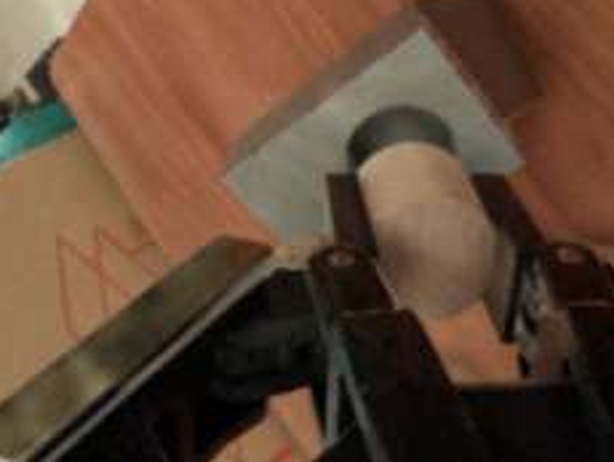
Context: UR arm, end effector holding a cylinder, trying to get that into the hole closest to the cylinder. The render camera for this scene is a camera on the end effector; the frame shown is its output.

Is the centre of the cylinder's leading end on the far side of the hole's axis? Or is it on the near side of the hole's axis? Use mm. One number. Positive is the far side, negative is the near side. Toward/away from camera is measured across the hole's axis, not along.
+0.3
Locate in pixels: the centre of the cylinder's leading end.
[409, 198]
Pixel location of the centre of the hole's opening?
[402, 158]
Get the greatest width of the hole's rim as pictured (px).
114
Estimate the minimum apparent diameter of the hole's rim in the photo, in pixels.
103
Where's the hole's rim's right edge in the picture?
[458, 149]
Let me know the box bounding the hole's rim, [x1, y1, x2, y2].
[345, 105, 458, 209]
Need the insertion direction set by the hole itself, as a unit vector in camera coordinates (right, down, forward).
[0.07, -0.44, 0.90]
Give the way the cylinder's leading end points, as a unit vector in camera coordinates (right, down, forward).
[-0.02, -0.42, 0.91]
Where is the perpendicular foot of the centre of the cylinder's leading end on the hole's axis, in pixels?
[408, 197]
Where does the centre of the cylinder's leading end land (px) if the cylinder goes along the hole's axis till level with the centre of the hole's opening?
[403, 159]
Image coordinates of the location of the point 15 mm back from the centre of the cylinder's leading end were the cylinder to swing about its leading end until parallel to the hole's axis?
[414, 229]
